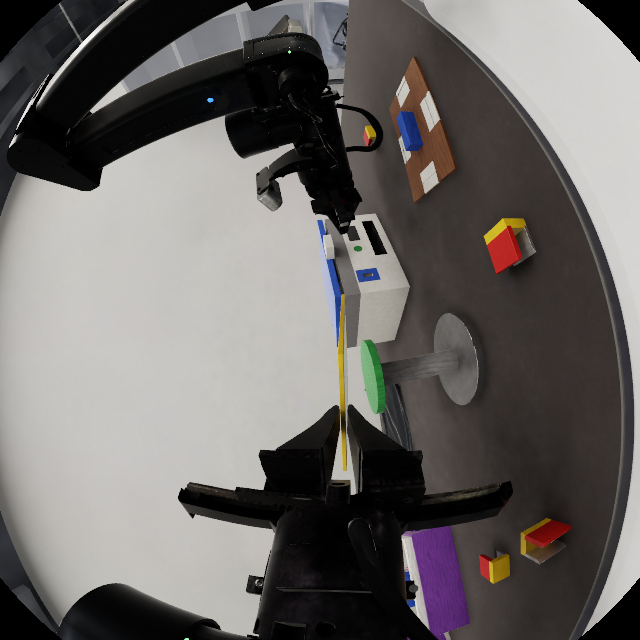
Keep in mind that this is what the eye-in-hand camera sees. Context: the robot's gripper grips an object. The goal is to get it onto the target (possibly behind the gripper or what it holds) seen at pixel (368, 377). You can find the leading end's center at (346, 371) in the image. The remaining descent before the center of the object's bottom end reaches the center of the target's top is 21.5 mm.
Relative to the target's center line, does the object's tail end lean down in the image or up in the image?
up

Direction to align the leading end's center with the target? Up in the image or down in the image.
down

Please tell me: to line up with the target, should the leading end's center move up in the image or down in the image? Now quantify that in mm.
9.0 mm down

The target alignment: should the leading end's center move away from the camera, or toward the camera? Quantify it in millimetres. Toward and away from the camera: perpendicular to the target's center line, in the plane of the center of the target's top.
Hard to tell from this view: somewhere between 1.0 mm away and 26.0 mm away. A closer look or another angle would help.

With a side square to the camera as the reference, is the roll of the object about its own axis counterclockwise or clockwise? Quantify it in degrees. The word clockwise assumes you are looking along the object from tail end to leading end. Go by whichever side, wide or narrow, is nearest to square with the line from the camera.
30 deg clockwise

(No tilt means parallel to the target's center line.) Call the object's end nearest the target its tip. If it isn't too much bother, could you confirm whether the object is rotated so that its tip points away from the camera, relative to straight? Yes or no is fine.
No
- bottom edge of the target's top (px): (374, 414)
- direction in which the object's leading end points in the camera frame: [0.99, -0.04, -0.11]
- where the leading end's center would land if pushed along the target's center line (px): (369, 367)
